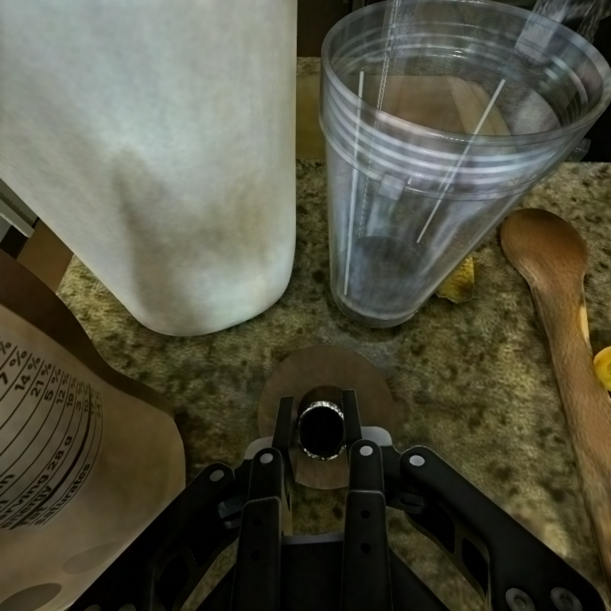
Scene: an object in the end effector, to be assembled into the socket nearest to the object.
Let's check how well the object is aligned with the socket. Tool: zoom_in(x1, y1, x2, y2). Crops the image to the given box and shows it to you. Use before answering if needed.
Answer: zoom_in(260, 370, 400, 510)
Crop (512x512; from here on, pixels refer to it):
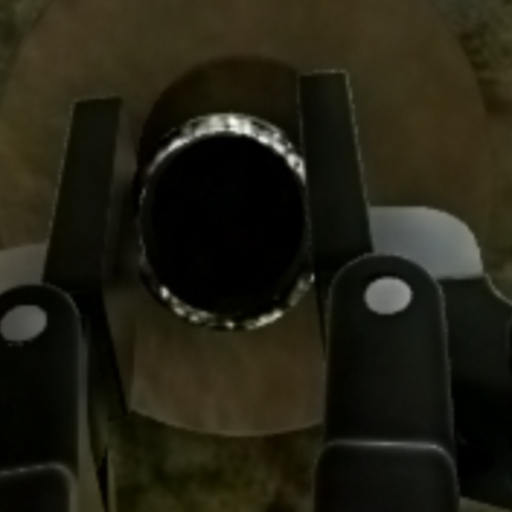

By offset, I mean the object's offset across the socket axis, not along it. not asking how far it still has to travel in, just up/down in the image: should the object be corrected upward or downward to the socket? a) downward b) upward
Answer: b

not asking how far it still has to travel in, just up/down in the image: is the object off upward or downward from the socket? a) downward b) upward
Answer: a
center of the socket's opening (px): (242, 162)

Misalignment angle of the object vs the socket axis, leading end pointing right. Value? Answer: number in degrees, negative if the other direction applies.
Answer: 8

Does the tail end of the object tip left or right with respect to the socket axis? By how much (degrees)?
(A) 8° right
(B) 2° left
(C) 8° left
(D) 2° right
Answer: C
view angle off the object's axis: 8°
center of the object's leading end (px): (228, 212)
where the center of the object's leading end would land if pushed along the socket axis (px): (223, 197)
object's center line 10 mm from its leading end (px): (224, 221)
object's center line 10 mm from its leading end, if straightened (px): (234, 227)
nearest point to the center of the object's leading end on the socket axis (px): (249, 174)
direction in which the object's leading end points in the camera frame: [0.11, 0.25, 0.96]
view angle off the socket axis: 10°

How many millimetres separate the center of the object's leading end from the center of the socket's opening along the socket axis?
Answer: Can't tell exactly from nearly end-on: probably 8 to 29 mm. A side view would settle it.

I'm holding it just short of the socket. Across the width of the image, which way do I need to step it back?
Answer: To the right.

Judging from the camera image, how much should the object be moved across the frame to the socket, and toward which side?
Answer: 3 mm toward the right
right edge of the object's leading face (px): (325, 213)
